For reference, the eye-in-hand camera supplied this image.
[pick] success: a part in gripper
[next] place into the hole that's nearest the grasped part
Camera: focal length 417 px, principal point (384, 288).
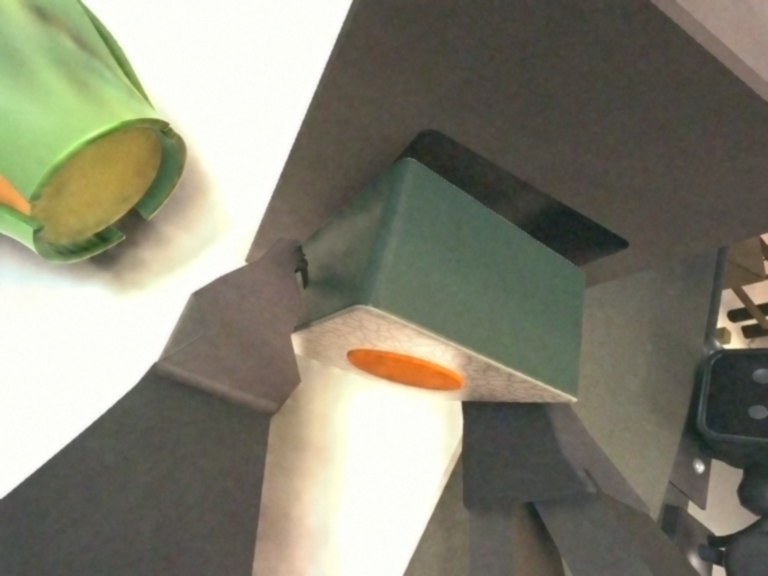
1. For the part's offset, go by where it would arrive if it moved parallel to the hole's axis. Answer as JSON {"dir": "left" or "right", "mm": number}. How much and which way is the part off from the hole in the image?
{"dir": "left", "mm": 4.8}
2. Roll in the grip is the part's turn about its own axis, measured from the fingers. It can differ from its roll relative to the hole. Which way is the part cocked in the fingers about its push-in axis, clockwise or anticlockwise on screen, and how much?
anticlockwise, 3°
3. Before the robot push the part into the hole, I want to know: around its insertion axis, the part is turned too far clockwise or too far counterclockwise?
Too far clockwise
